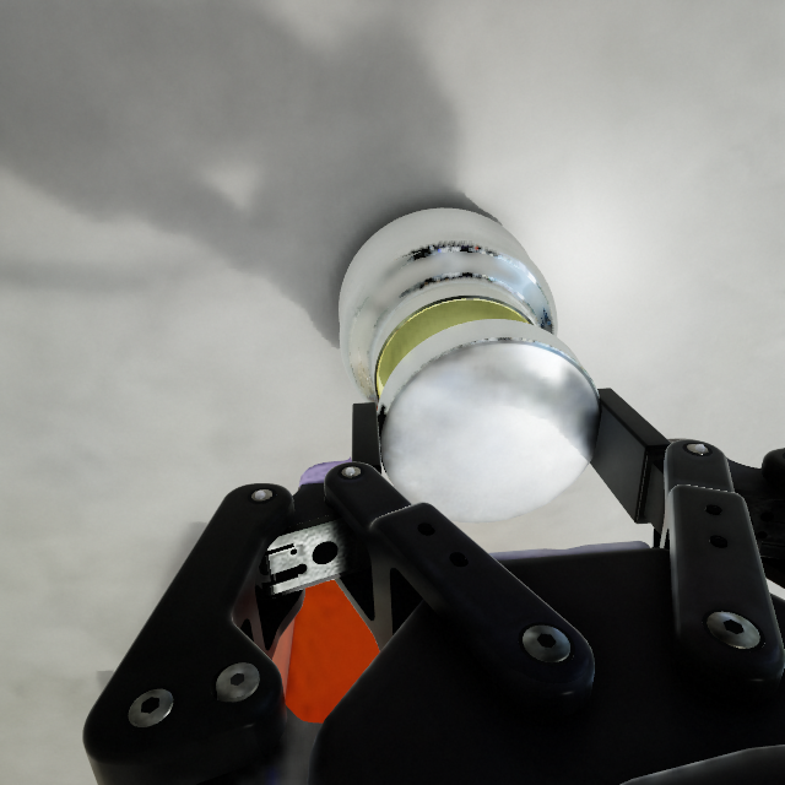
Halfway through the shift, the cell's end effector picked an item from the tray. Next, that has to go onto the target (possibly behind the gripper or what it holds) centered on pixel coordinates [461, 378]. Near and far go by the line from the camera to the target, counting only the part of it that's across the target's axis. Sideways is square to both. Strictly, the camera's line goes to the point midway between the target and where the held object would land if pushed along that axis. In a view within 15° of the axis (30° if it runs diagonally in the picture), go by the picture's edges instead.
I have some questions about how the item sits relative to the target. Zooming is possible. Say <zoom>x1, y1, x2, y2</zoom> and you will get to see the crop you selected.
<zoom>300, 170, 650, 520</zoom>
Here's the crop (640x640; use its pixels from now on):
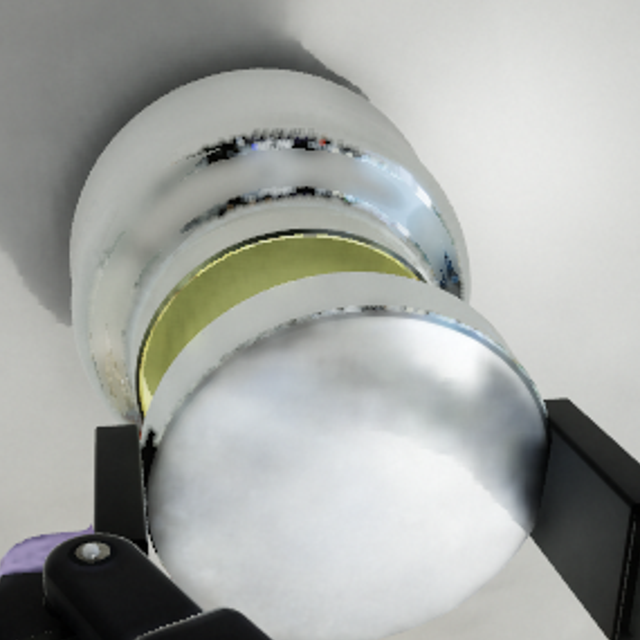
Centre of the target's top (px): [294, 379]
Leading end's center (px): [333, 450]
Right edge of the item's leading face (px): [524, 386]
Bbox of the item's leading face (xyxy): [140, 271, 526, 598]
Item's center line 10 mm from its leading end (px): [346, 485]
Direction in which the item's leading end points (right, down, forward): [-0.07, -0.51, 0.86]
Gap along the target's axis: 21 mm
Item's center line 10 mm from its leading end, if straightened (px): [346, 486]
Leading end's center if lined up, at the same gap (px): [316, 444]
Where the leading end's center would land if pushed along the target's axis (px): [310, 385]
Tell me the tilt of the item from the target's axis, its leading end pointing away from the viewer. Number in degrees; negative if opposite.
+1.1
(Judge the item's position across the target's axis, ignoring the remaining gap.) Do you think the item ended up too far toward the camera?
No
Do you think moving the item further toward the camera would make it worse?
No
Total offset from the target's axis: 3 mm
